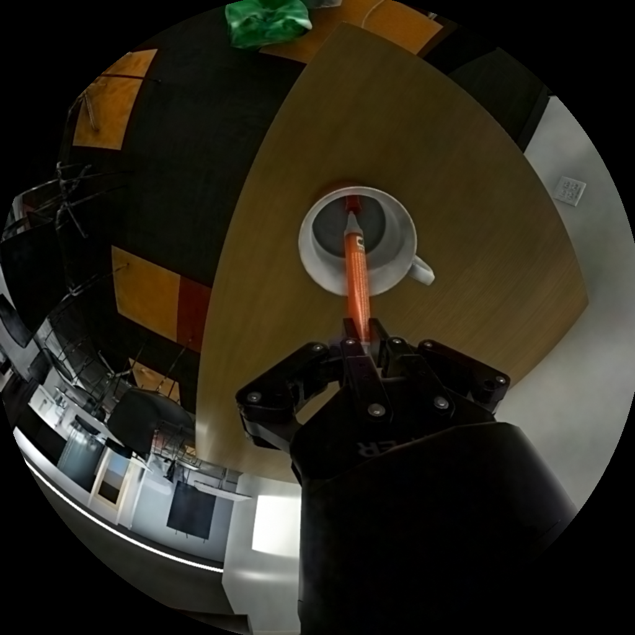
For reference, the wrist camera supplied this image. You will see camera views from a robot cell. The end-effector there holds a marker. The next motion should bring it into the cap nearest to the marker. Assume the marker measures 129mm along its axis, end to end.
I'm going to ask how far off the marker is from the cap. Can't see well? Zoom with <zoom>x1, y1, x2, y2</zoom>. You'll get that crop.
<zoom>320, 160, 420, 260</zoom>
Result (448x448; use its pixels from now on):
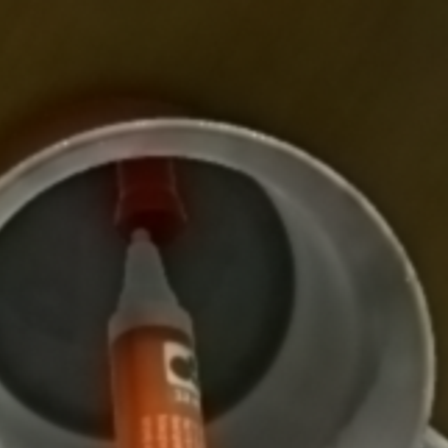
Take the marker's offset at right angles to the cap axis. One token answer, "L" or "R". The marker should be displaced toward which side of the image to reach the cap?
R
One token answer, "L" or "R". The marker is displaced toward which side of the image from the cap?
L
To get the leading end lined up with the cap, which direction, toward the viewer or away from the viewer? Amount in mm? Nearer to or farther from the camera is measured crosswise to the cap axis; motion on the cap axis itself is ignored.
6 mm away
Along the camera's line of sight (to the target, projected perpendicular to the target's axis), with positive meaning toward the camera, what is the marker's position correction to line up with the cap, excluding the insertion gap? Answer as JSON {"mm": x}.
{"mm": -6}
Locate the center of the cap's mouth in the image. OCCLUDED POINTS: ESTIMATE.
[151, 227]
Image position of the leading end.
[140, 232]
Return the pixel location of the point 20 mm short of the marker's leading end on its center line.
[147, 306]
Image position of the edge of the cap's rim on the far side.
[153, 245]
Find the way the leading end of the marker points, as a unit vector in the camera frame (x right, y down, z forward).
[0.00, -0.97, 0.24]
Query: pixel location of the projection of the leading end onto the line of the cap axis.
[153, 248]
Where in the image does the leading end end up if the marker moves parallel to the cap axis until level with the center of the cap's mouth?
[138, 210]
